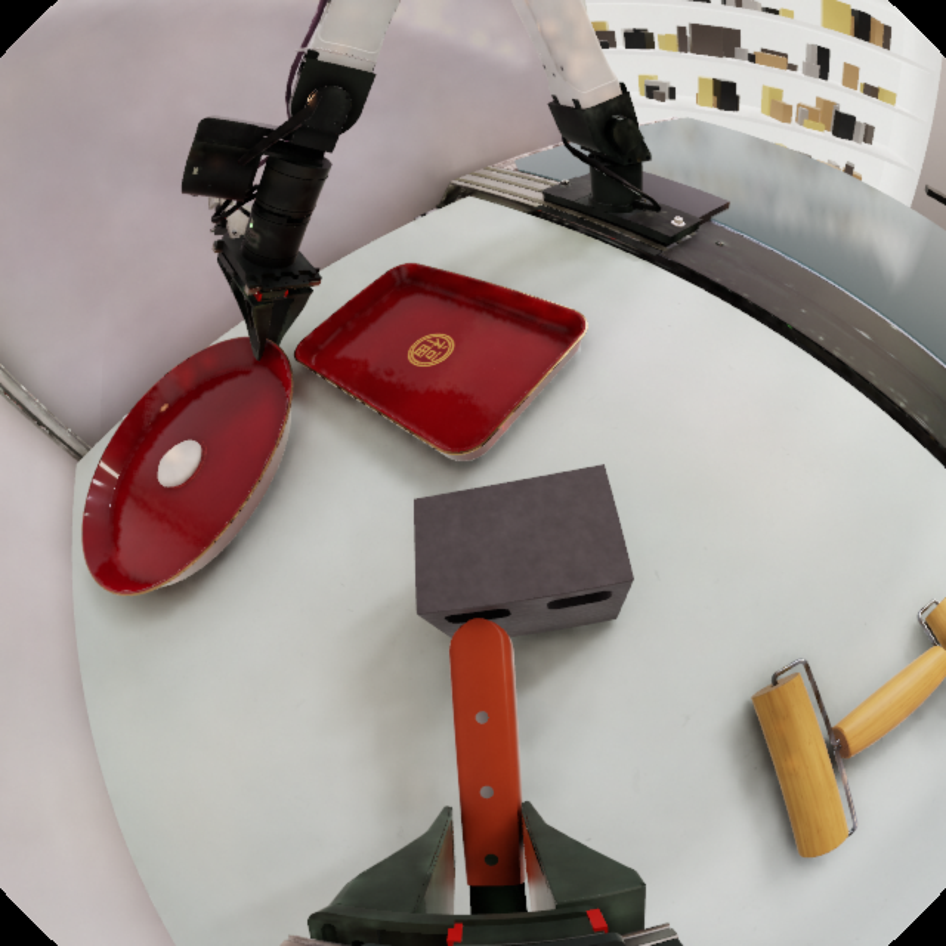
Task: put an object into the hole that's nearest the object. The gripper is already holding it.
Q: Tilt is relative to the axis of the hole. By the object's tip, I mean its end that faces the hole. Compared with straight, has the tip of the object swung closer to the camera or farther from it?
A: farther
